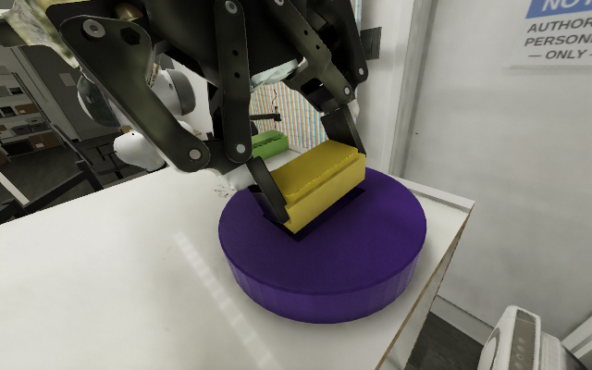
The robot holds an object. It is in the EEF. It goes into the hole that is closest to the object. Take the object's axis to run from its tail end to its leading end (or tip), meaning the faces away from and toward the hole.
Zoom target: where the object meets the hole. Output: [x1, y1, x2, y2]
[160, 90, 380, 310]
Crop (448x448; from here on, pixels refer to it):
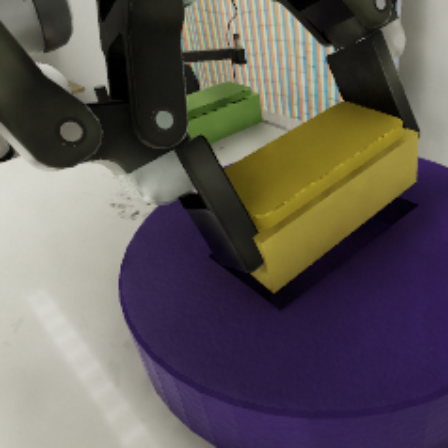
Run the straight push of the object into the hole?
Not yet. Tilt the object's tail end 3 degrees to the right and 7 degrees away from the viewer, pivoting on its leading end. Turn it 3 degrees anticlockwise, as seen from its tail end. Then push it straight in.
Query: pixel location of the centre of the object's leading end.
(316, 210)
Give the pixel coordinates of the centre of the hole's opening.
(318, 229)
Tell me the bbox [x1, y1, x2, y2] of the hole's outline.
[207, 175, 419, 310]
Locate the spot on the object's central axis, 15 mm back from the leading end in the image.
(311, 173)
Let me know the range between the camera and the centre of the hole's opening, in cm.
14.7 cm
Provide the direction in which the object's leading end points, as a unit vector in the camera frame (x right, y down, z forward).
[0.16, 0.78, 0.61]
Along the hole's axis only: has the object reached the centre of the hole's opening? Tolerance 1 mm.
No
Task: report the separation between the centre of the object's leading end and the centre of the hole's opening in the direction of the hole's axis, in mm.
7.4 mm
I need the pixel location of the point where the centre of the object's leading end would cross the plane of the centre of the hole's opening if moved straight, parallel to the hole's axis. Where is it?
(317, 228)
